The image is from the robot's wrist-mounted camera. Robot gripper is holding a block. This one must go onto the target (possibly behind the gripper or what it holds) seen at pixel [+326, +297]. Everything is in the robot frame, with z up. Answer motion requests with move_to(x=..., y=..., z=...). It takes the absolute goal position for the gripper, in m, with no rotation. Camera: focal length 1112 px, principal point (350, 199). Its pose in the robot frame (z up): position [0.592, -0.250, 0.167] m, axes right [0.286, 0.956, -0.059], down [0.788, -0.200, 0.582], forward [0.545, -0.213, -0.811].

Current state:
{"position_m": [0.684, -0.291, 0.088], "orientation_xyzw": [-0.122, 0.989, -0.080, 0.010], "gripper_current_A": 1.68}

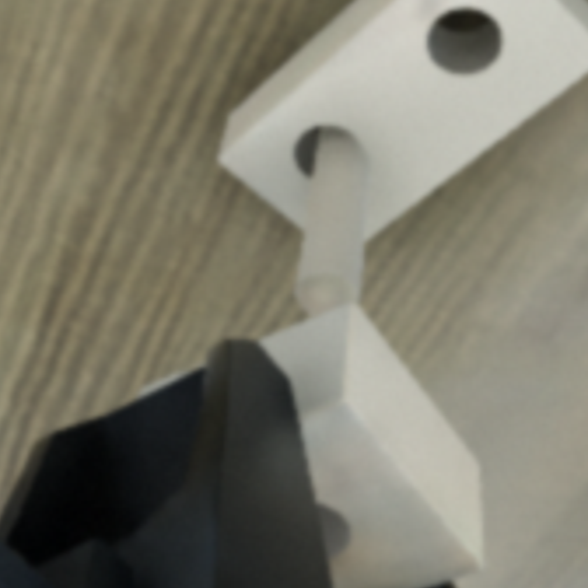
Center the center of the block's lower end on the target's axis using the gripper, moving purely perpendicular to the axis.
move_to(x=0.688, y=-0.293, z=0.088)
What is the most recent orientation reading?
[-0.122, 0.989, -0.080, 0.010]
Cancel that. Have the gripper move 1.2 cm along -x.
move_to(x=0.672, y=-0.291, z=0.088)
